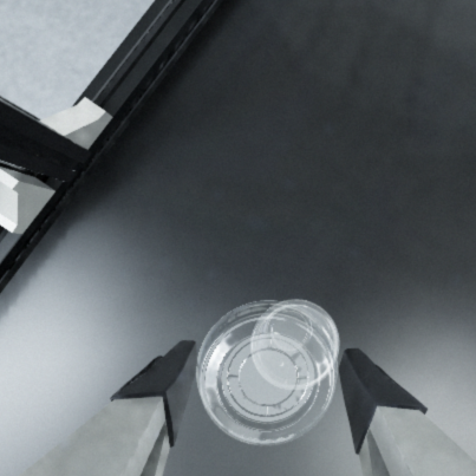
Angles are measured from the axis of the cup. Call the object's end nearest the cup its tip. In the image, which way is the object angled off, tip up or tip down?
Tip up
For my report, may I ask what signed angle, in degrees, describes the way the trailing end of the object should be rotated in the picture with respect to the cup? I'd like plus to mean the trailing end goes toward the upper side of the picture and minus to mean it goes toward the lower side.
+7°
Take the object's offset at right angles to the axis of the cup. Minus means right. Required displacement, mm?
-15 mm
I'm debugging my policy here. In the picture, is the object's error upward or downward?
Upward
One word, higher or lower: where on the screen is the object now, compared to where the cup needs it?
higher
